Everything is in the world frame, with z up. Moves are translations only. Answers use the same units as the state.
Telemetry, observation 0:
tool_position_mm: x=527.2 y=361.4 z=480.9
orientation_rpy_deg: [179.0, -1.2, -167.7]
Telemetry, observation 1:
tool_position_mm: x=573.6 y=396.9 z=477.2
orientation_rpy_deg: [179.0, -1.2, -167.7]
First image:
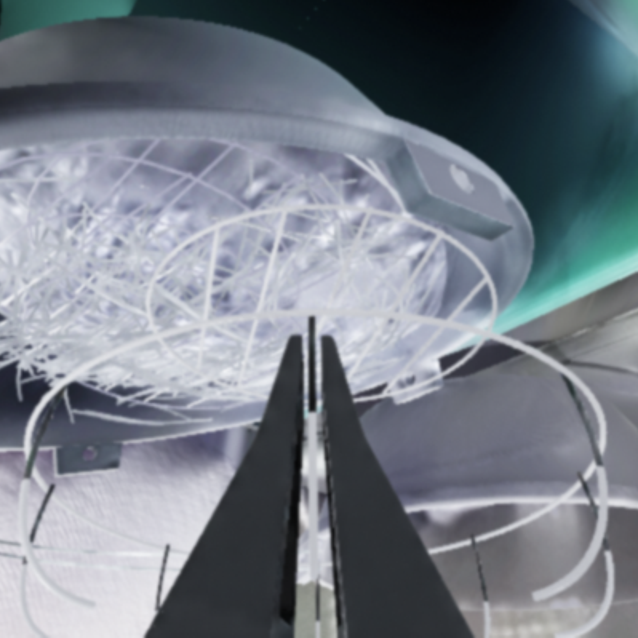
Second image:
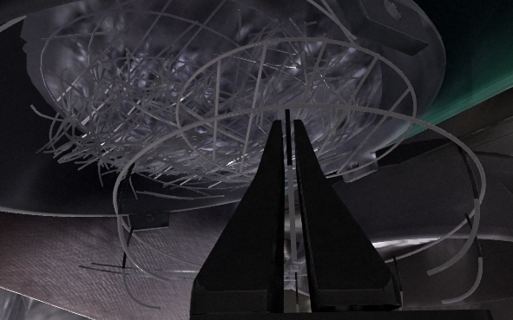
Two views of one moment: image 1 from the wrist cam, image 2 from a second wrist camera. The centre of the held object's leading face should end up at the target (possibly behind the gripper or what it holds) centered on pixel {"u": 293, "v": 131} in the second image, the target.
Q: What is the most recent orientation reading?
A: [179.0, -1.2, -167.7]
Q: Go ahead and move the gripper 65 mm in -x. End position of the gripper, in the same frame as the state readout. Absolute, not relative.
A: x=508.6 y=396.9 z=477.2
